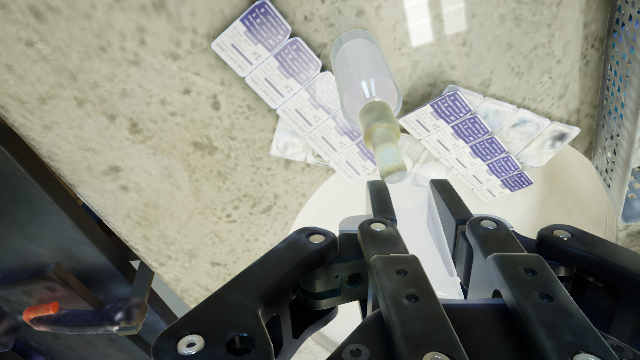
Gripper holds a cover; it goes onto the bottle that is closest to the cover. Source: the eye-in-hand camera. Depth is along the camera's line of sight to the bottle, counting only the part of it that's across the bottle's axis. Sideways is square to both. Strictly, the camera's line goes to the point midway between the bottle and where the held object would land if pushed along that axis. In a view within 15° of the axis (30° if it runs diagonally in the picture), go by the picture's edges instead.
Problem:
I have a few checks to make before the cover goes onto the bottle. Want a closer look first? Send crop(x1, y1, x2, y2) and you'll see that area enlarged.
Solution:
crop(280, 120, 440, 280)
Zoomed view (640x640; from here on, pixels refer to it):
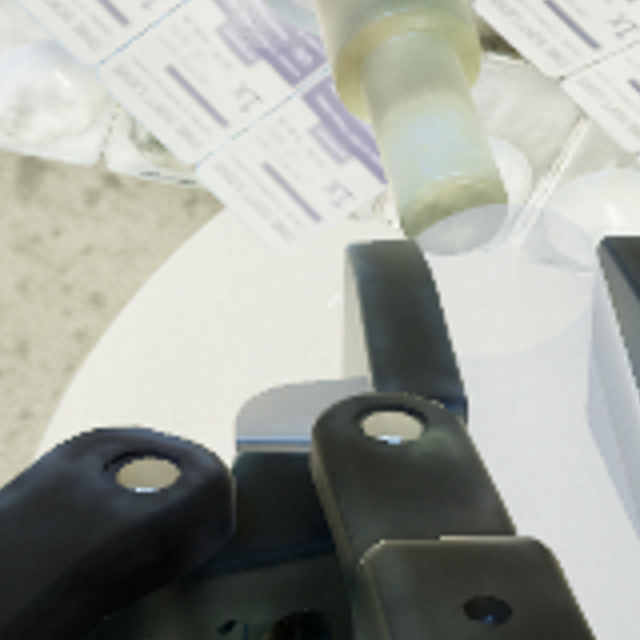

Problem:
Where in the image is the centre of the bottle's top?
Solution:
[456, 219]

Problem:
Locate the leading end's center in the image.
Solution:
[494, 282]

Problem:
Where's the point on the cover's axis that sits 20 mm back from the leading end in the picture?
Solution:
[529, 427]

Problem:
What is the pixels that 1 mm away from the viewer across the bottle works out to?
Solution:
6.9

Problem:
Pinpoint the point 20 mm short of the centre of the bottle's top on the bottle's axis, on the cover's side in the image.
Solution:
[497, 347]

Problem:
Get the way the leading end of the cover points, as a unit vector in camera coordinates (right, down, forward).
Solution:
[-0.01, -0.65, 0.76]

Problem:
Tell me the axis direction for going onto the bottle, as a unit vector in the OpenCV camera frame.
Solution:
[-0.06, -0.64, 0.76]

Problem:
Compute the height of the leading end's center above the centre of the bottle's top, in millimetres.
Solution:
12.9

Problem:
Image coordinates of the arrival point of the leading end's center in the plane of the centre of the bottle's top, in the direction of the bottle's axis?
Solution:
[468, 203]

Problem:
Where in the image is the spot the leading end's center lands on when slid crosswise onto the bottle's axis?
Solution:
[482, 299]

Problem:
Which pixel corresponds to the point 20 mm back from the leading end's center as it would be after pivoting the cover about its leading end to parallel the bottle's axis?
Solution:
[540, 426]

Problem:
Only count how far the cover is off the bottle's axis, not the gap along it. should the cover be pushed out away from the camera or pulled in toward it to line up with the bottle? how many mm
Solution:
pushed out away from the camera, 1.7 mm

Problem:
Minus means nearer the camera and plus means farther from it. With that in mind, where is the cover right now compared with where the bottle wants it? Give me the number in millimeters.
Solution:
-1.7 mm

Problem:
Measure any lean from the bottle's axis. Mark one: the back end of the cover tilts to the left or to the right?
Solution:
left

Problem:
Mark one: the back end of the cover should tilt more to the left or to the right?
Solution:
right

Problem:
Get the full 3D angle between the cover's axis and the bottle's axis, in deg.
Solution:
3
